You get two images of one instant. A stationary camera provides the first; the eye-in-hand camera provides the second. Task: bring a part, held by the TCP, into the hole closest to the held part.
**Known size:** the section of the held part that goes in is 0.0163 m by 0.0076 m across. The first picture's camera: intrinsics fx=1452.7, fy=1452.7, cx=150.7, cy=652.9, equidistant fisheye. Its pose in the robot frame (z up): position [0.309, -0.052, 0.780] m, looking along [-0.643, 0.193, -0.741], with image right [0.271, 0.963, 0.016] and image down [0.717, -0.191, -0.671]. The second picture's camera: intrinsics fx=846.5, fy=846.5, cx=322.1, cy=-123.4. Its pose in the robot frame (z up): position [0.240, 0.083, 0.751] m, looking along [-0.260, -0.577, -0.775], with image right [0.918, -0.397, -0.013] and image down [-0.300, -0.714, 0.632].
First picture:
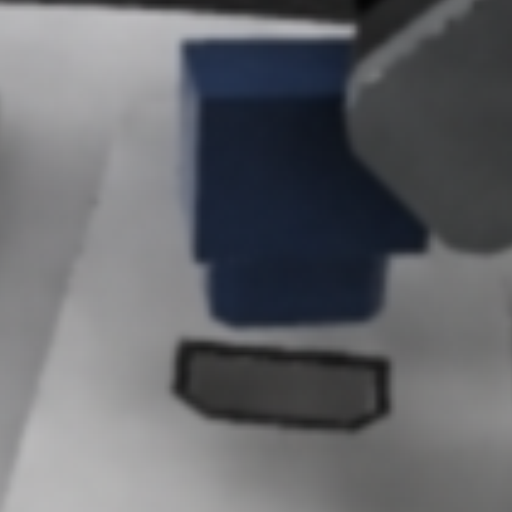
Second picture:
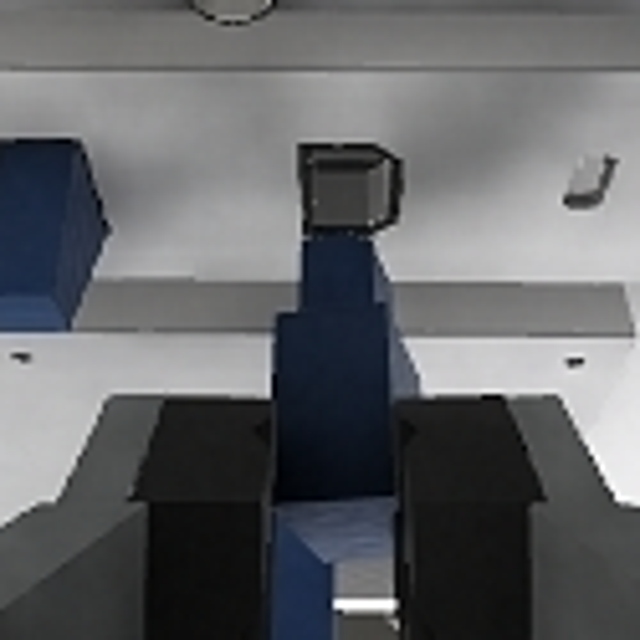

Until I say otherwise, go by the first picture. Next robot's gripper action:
Roll the part 14° clockwise, as seen from its rear end. Then guide it straight in.
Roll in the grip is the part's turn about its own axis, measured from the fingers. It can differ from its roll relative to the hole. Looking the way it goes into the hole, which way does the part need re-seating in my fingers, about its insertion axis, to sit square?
Clockwise
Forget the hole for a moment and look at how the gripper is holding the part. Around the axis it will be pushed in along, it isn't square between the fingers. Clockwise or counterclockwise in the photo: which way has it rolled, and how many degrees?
counterclockwise, 14 degrees
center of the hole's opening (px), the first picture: (282, 385)
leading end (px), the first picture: (293, 302)
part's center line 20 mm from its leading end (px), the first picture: (307, 114)
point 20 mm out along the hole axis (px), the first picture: (298, 209)
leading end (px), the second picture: (349, 267)
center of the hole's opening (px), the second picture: (351, 192)
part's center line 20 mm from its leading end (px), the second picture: (355, 472)
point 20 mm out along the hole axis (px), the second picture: (353, 365)
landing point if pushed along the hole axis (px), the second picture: (349, 191)
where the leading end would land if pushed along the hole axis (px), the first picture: (286, 384)
